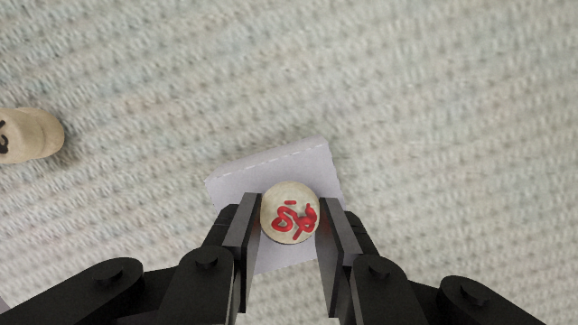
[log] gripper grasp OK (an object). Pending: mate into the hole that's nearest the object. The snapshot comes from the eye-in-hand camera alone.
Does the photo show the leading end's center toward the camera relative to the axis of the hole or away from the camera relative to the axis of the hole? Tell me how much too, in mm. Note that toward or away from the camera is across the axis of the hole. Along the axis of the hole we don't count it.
Toward, 6 mm

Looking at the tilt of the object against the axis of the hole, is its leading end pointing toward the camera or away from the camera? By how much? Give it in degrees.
0°

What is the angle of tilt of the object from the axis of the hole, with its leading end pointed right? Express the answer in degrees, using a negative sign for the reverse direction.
0

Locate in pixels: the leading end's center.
(289, 206)

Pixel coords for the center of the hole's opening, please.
(288, 217)

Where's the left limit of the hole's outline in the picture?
(257, 217)

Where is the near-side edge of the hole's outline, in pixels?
(288, 188)

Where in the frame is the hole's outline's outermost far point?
(288, 245)

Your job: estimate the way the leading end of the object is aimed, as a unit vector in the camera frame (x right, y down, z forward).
[0.00, -0.24, 0.97]

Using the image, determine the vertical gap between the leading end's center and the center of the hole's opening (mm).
2 mm

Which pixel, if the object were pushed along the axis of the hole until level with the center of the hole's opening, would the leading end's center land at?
(289, 204)

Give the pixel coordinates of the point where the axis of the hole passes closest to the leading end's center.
(288, 219)
